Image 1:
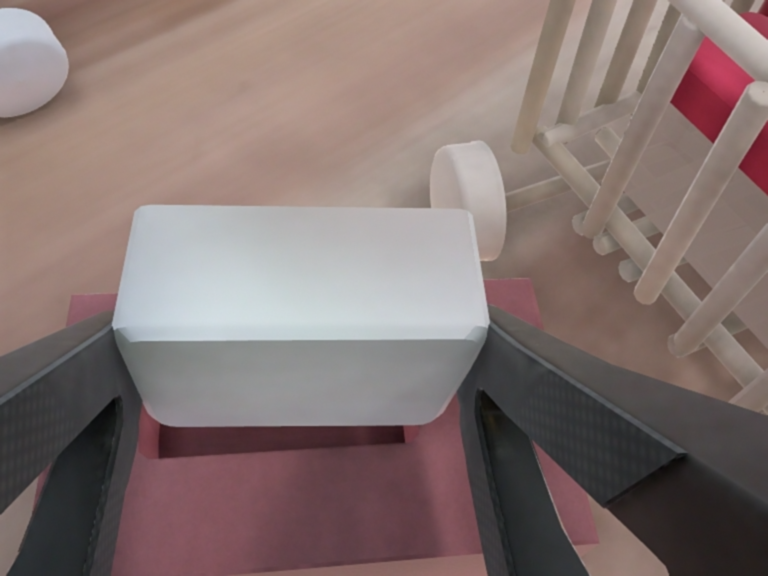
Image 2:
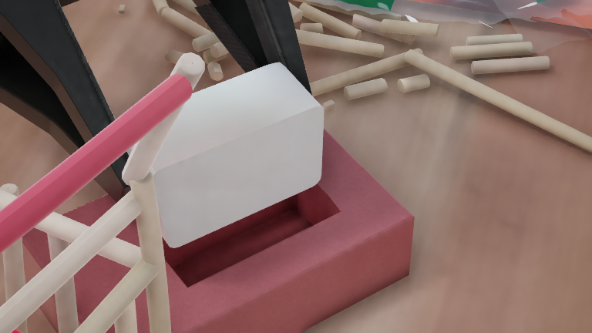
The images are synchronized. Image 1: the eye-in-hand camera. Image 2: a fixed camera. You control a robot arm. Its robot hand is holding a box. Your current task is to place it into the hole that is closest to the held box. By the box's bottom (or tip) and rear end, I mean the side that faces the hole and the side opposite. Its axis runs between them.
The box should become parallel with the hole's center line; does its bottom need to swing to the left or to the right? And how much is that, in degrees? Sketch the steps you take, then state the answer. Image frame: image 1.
Bottom at [303, 370]
30 mm back along its center line: [300, 273]
If it were straight, that would be at [300, 275]
The difference has a component of 0.3 px to the left
At about 7.06 px/mm, that's 0.3 / 7.06 = 0.0 mm
Its rear end leans asin(0.0 / 30) = 0° that way
So: 0°
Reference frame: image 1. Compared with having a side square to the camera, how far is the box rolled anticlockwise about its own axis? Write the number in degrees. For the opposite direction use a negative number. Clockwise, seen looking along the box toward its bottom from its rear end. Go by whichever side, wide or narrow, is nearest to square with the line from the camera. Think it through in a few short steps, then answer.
Across its bottom, its midline runs from [170, 372] to [432, 369]
Square to the camera, that would run from [169, 377] to [431, 364]
So it's rolled about 3° clockwise
So: -3
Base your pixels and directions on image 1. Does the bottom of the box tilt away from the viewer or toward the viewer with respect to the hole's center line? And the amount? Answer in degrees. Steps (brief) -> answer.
If it were straight, the box would be seen about 27° from end-on
It's seen about 28° from end-on
Its rear end leans 28 - 27 = 1° away from the viewer, so its bottom points toward the viewer
So: Toward, 1°
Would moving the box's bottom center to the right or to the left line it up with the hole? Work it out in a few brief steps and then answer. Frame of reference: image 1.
Bottom at [303, 370], hole at [279, 392]
Gap along the axis ≈ 12.8 mm
Pushed straight in, it lands at [304, 400]
Its miss has a component of 24.7 px to the right
Scale that way ≈ 5.2 px/mm
Offset = 24.7 / 5.2 = 4.8 mm
So: Left
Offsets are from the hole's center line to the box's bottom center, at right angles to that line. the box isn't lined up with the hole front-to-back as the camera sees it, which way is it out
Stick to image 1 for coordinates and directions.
forward, toward the camera
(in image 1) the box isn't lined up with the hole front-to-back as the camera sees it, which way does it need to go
back, away from the camera
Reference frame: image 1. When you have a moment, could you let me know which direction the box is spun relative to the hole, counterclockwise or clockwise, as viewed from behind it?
Clockwise
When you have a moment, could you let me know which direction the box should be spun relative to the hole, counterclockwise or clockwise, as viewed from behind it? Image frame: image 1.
Counterclockwise
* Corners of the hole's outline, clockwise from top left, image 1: [145, 344], [405, 333], [420, 441], [133, 460]
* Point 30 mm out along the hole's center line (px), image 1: [271, 311]
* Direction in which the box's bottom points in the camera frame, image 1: [-0.08, 0.56, 0.82]
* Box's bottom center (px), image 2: [225, 193]
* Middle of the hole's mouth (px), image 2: [244, 222]
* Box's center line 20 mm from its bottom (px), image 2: [223, 142]
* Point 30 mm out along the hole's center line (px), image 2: [242, 147]
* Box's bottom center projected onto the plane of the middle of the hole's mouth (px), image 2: [226, 224]
